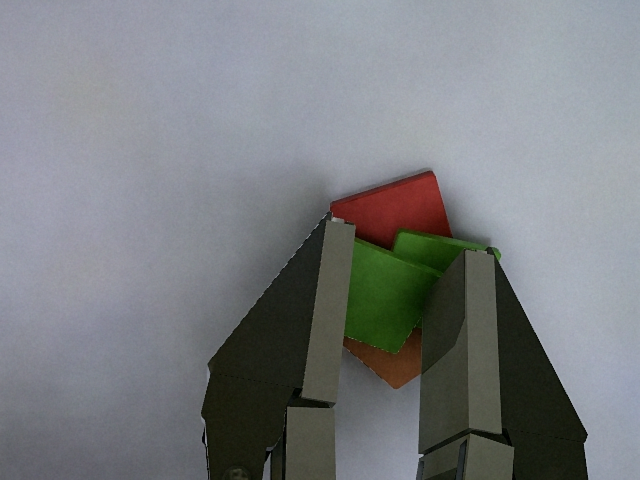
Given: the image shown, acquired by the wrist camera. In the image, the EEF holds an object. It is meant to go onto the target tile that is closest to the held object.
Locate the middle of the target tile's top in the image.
(434, 287)

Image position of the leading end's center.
(373, 294)

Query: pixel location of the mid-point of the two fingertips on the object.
(392, 270)

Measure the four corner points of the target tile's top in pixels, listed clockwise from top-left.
(399, 231), (503, 253), (465, 337), (369, 318)

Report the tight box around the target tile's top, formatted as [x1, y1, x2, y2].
[369, 231, 503, 337]

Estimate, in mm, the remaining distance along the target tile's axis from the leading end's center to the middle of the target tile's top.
0.3 mm

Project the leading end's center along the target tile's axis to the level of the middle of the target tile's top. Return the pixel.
(373, 293)

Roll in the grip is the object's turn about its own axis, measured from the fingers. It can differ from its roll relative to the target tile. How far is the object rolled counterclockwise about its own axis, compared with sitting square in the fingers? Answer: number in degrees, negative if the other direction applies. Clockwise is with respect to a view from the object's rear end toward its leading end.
-11

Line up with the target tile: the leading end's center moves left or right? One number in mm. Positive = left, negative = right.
-15.0

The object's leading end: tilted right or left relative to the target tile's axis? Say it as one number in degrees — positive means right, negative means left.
0

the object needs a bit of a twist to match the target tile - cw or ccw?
ccw

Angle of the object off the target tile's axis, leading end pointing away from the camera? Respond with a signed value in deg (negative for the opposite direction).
0
